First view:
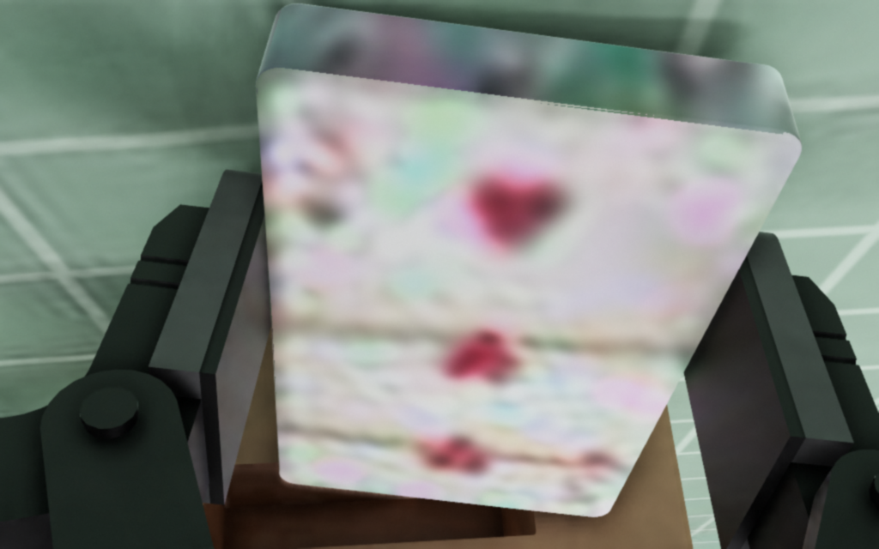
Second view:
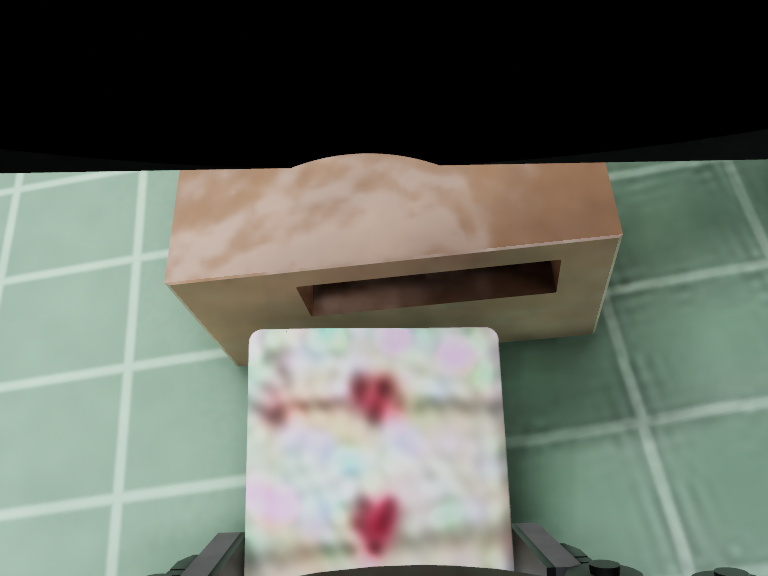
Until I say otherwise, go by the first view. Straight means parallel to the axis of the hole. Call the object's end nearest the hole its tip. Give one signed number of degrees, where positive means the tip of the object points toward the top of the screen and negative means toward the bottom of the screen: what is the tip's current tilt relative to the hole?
-14.8
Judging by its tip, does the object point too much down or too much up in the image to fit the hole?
down
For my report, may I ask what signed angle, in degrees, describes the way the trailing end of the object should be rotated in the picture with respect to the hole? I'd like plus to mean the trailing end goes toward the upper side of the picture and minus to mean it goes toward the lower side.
-14.8°
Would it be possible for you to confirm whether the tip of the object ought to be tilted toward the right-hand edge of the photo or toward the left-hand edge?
It ought to be tilted toward the right-hand edge.
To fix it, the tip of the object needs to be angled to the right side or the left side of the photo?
It needs to be angled to the right side.
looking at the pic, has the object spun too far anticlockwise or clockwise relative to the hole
clockwise
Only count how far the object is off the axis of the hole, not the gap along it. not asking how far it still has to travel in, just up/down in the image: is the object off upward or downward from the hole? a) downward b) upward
b
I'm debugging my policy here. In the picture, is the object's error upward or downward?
Upward
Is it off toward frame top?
Yes
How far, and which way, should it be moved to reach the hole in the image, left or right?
14 mm left
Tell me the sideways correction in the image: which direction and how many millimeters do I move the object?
Left, 14 mm
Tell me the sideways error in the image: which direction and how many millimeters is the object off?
Right, 14 mm
